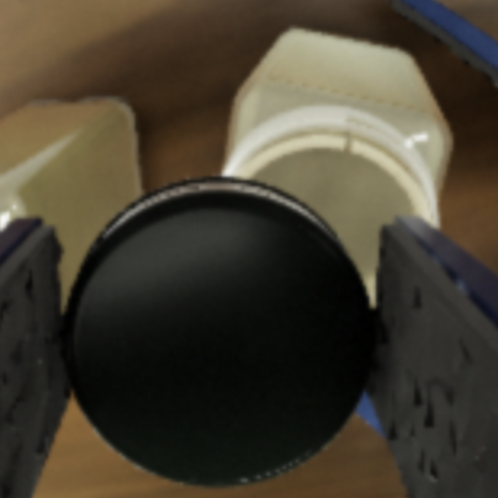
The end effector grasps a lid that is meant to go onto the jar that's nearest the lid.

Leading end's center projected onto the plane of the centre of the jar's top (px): (236, 268)
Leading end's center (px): (217, 322)
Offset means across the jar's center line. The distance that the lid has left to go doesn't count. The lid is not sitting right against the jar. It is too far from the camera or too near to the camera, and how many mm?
Too far from the camera, by 7.9 mm.
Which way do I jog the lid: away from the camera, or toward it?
toward
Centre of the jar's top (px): (322, 243)
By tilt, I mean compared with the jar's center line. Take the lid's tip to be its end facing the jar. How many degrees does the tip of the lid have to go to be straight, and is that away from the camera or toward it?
16°, toward the camera
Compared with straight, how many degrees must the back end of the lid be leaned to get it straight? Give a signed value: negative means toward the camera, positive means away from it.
+16°
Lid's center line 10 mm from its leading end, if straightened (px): (203, 361)
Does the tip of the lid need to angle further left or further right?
Further right
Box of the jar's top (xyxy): [211, 133, 435, 340]
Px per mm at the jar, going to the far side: 5.8
